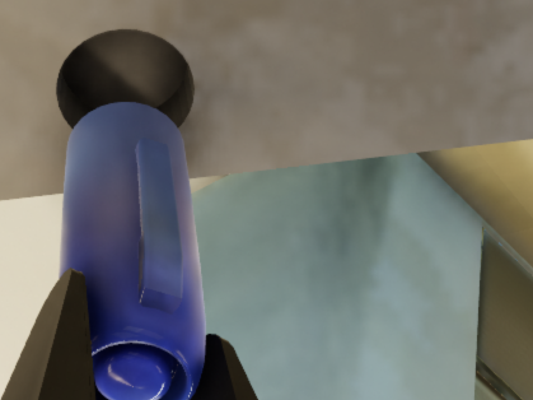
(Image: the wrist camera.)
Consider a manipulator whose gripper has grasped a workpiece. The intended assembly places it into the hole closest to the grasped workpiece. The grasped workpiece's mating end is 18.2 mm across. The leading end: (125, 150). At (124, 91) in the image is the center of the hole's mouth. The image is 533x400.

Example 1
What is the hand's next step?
Shift the workpiece 7.2 mm to the near side. Then push it straight in.
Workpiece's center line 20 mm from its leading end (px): (128, 235)
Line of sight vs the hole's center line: 29.3°
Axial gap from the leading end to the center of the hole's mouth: 5.6 mm
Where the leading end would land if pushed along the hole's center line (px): (124, 130)
